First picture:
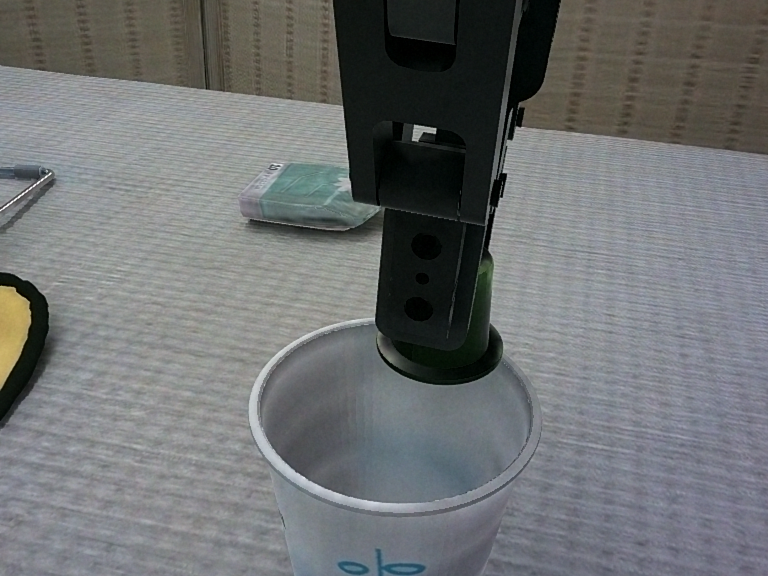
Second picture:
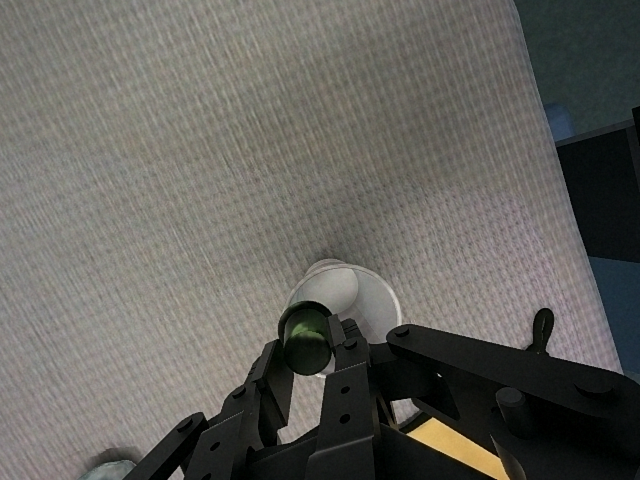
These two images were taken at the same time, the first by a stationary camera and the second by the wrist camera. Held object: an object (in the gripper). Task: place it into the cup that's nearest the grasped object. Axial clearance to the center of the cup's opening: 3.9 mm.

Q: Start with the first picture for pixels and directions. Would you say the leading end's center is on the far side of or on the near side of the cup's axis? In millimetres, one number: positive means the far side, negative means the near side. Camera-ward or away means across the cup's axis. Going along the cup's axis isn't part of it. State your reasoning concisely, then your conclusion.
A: The first picture: leading end at (439, 345), cup at (394, 397)
The second picture: leading end at (307, 328), cup at (342, 323)
Let g be the gap along the axis, d the offset away from the first picture's camera, and s the offset to the right in the first picture
s ≈ 10.6 mm
In the first picture it looks 14.7 mm out along the axis: 0.76 g + 0.65 d - 0.02 s = 14.7
In the second picture it looks -20.4 mm across the axis (right is positive): -0.97 d - 0.23 s = -20.4
Solving: g = 3.8 mm, d = 18.5 mm
Answer: 18.5
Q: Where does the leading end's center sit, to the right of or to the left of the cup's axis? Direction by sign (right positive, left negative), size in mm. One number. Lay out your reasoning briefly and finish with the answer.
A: Leading end at (439, 345), cup at (394, 397)
Gap along the axis ≈ 3.9 mm
Pushed straight in, it lands at (438, 356)
Its miss has a component of 40.0 px right
Scale that way ≈ 3.79 px/mm
Offset = 40.0 / 3.79 = 10.6 mm
Answer: 10.6
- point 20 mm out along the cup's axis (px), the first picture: (398, 333)
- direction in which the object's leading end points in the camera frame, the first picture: [-0.03, 0.85, 0.53]
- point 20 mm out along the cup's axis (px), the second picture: (347, 339)
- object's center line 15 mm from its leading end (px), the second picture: (307, 340)
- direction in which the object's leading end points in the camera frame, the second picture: [-0.06, -0.09, 0.99]
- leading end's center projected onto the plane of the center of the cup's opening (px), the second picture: (307, 325)
